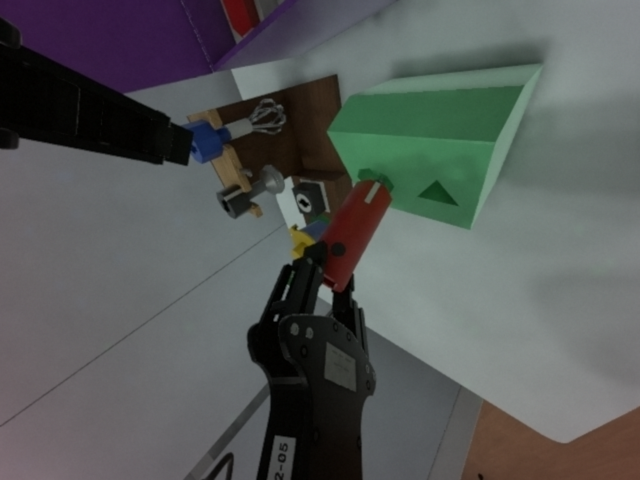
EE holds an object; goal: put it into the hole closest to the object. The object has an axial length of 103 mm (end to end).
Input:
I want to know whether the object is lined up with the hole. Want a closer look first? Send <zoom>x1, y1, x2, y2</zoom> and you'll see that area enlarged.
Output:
<zoom>270, 120, 450, 300</zoom>
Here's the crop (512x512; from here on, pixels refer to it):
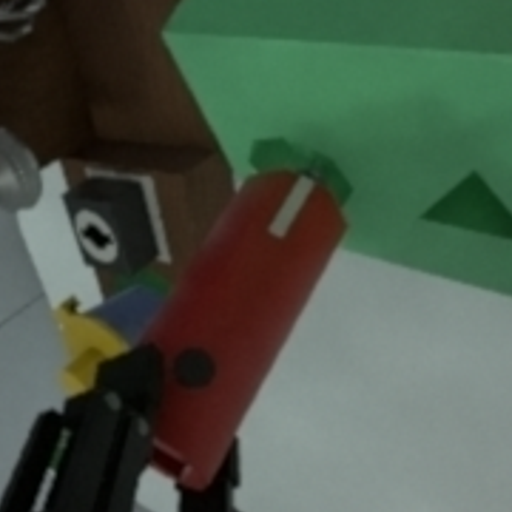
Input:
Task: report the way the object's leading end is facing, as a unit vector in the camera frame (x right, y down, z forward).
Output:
[0.51, -0.78, 0.35]
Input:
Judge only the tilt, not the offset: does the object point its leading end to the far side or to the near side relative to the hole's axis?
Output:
far side
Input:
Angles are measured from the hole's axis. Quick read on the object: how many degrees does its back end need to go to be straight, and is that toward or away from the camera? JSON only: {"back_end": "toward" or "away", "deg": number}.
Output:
{"back_end": "away", "deg": 14}
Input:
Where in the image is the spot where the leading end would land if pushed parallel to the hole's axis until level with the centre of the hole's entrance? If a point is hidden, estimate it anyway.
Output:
(314, 173)
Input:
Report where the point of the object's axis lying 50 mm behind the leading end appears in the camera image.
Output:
(240, 297)
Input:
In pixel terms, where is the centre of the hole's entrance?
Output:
(298, 175)
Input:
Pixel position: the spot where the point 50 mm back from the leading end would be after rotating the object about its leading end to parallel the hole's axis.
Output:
(234, 311)
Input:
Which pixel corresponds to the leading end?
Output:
(311, 179)
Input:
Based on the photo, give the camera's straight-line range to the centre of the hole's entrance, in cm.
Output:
21.1 cm
